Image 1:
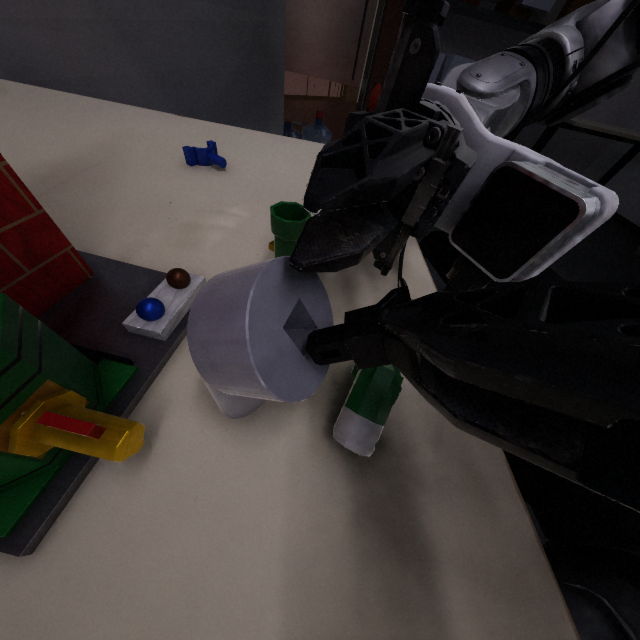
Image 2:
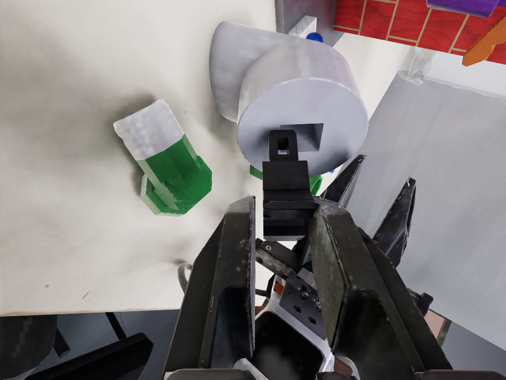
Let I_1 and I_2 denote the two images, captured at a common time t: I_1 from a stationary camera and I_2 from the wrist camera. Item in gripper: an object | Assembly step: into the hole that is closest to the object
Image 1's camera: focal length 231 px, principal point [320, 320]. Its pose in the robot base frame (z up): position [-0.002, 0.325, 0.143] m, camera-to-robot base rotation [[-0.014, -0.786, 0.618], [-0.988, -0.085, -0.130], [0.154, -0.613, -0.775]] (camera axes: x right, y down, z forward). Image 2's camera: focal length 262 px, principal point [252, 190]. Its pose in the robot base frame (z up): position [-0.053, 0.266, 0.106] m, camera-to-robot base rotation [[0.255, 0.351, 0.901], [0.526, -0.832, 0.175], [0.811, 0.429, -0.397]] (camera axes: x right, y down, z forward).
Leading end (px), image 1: [311, 349]
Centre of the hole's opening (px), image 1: [302, 328]
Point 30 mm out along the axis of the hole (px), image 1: [371, 323]
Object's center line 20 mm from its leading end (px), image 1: [355, 339]
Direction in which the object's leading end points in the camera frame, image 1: [-0.91, 0.23, 0.35]
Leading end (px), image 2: [281, 134]
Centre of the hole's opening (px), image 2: [300, 138]
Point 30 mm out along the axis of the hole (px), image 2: [306, 189]
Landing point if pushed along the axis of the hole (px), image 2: [281, 132]
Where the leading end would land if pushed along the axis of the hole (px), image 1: [307, 349]

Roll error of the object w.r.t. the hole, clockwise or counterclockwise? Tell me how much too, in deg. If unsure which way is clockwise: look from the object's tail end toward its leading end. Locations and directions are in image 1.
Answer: 2° clockwise

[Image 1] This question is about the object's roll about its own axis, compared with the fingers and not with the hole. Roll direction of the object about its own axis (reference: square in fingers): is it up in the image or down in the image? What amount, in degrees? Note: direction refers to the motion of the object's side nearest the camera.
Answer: 1° down

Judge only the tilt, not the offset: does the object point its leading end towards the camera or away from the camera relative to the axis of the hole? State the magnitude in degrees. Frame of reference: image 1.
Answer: 9° towards

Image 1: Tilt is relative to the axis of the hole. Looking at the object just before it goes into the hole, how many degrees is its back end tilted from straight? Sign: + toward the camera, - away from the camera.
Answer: -9°

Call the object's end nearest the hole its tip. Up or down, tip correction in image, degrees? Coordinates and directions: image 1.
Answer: Up 10°

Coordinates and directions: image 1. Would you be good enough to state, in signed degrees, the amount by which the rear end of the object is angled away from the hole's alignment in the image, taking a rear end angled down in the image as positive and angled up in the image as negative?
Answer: -10°

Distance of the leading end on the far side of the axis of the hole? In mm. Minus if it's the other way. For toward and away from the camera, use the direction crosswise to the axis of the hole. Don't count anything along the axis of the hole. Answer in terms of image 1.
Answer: 3.9

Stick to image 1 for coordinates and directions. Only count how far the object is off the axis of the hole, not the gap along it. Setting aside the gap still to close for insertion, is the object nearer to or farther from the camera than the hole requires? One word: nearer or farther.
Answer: farther
